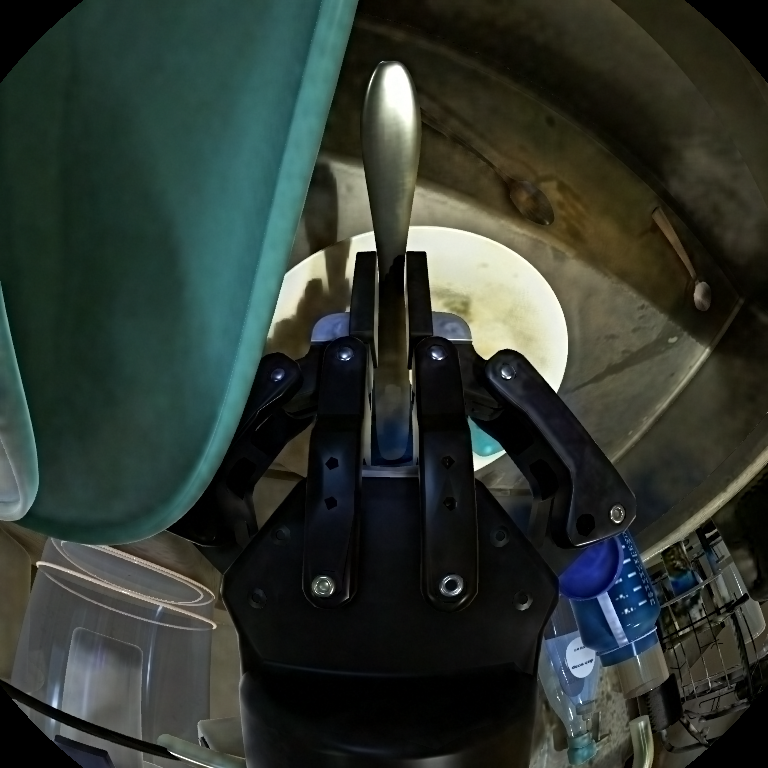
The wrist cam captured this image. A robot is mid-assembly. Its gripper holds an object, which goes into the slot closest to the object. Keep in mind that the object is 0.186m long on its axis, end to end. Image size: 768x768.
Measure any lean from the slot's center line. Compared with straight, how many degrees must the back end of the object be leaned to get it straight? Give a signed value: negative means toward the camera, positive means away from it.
-4.8°

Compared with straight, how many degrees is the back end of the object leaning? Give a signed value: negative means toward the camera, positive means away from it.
+4.8°
